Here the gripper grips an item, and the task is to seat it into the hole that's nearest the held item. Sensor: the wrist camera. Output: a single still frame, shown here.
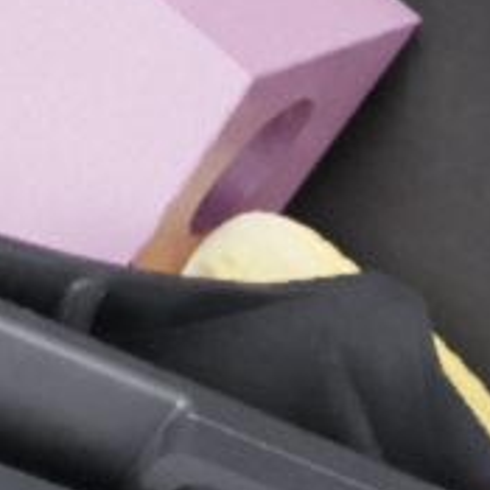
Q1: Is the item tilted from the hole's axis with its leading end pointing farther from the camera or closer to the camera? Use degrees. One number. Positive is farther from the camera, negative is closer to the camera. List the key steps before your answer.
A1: If it were straight, the item would be seen about 79° from end-on
It's seen about 78° from end-on
Its back end leans 79 - 78 = 1° closer to the camera, so its leading end points farther from the camera
Final answer: 1

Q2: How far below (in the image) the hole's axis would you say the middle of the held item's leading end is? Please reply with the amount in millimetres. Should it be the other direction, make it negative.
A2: 19.1

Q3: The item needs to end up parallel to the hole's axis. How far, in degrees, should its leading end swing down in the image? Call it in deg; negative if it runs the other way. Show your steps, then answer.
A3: Leading end at [201, 246]
10 mm back along its center line: [238, 277]
If it were straight, that would be at [237, 278]
The difference has a component of 1.4 px up in the image
At about 4.96 px/mm, that's 1.4 / 4.96 = 0.3 mm
Its back end leans asin(0.3 / 10) = 2° that way, so its leading end points down in the image
Final answer: -2
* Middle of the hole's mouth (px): [252, 167]
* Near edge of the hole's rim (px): [240, 149]
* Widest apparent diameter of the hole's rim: 181 px
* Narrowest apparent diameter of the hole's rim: 38 px
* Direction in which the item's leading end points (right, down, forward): [-0.77, -0.63, 0.09]
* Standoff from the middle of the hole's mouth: 2.8 mm
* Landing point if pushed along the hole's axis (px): [191, 238]
